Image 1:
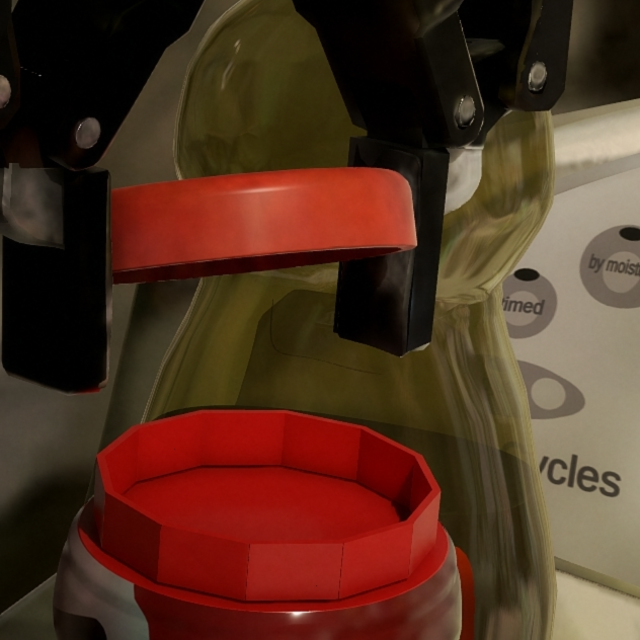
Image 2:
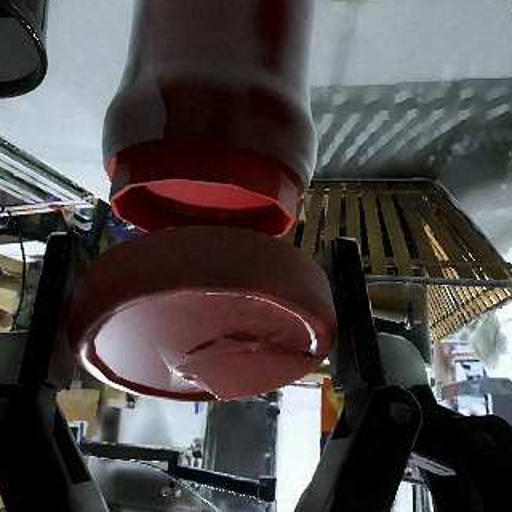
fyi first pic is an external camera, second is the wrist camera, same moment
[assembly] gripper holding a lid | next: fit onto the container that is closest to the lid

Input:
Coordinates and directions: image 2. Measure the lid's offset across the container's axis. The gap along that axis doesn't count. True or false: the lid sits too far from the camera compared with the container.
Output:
False

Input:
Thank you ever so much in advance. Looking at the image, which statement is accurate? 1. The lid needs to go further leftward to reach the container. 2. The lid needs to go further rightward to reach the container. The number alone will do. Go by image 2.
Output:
1

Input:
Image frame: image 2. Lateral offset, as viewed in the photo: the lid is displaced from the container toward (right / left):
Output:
Right

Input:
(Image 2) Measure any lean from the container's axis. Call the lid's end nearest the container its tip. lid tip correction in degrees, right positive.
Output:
5

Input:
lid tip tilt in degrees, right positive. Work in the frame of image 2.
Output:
-5

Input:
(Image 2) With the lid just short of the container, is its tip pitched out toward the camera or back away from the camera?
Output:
Back away from the camera

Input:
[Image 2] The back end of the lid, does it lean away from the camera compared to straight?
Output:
No

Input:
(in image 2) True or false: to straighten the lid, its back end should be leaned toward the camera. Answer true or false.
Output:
false
